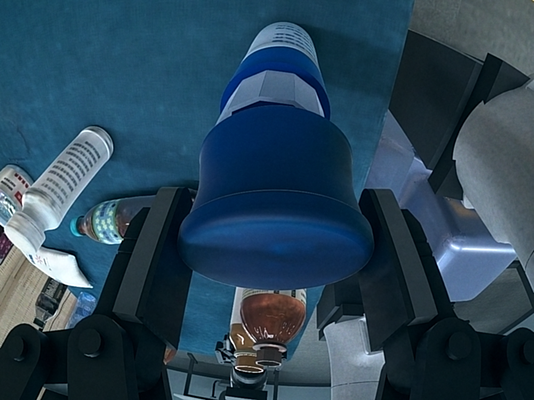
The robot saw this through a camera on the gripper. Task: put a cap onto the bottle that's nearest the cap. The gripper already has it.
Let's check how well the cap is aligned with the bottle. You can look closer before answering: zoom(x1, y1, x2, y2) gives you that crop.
zoom(140, 30, 400, 290)
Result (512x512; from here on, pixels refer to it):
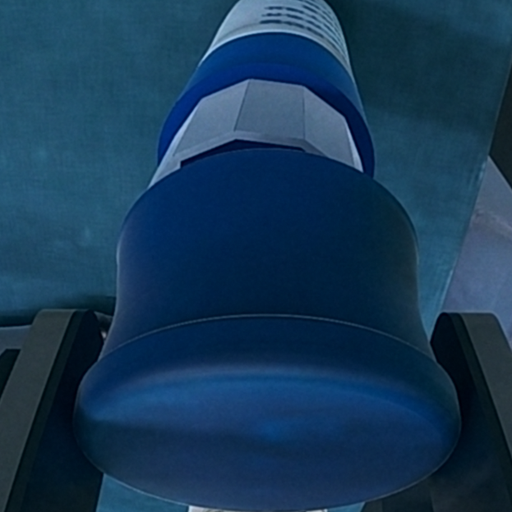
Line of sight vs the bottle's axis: 33 degrees
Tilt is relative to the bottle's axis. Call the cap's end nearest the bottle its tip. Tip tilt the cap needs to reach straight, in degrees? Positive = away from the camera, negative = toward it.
+13°
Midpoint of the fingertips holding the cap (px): [266, 380]
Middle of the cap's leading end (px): [267, 268]
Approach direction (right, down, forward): [0.08, -0.68, 0.73]
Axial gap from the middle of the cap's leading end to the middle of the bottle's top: 6.8 mm
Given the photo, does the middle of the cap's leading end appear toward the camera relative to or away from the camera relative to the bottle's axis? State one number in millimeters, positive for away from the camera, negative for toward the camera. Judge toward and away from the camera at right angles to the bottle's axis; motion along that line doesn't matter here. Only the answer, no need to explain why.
0.1
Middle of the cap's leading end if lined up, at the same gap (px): [251, 265]
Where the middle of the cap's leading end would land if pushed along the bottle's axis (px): [269, 244]
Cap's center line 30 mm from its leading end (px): [266, 450]
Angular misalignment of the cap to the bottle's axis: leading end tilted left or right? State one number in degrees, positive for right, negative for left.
-4
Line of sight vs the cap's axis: 49 degrees
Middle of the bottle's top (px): [255, 242]
